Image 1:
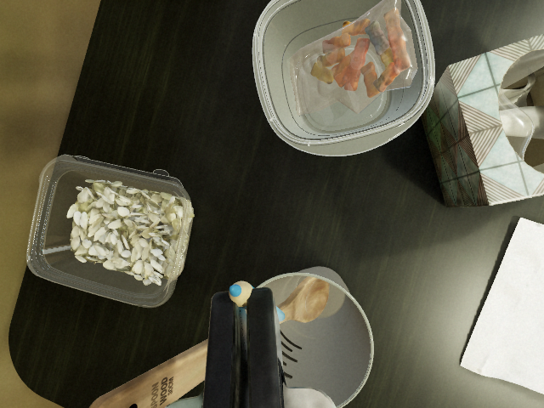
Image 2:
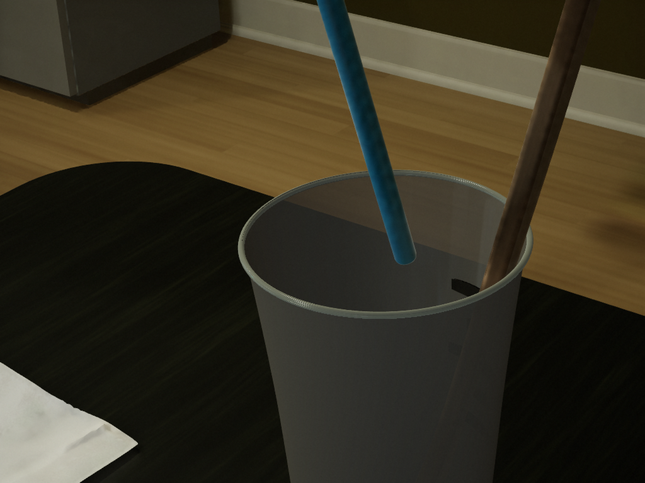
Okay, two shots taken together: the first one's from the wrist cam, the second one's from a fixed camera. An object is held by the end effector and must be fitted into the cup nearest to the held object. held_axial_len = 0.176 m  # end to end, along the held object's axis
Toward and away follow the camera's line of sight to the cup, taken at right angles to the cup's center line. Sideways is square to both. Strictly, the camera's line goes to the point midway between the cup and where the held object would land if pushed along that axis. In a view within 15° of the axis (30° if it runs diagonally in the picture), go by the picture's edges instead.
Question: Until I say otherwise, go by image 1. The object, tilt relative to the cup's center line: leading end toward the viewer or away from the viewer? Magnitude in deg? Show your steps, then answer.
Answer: Leading end at [280, 316]
50 mm back along its center line: [274, 312]
If it were straight, that would be at [263, 340]
The difference has a component of 27.7 px toward the viewer
At about 1.75 px/mm, that's 27.7 / 1.75 = 15.8 mm
Its tail end leans asin(15.8 / 50) = 18° that way, so its leading end points away from the viewer
=> 18° away
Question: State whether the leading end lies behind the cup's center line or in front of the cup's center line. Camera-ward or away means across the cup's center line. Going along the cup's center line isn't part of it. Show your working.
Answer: Image 1: leading end at [280, 316], cup at [300, 344]
Image 2: leading end at [406, 258], cup at [384, 234]
Let g be the gap along the axis, d the offset away from image 1's camera, and s the offset to the right in image 1
s ≈ -21.0 mm
In image 1 it looks -11.9 mm out along the axis: 0.35 g + 0.93 d + 0.1 s = -11.9
In image 2 it looks -7.6 mm out along the axis: 0.87 g + 0.35 d + 0.34 s = -7.6
Solving: g = 4.4 mm, d = -12.2 mm
=> In front
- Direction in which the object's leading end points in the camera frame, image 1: [0.09, 0.32, 0.94]
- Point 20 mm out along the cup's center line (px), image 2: [383, 181]
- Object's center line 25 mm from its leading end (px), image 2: [389, 201]
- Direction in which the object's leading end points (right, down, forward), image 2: [0.24, 0.70, 0.67]
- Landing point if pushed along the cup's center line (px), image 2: [406, 269]
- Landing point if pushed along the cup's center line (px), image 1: [281, 314]
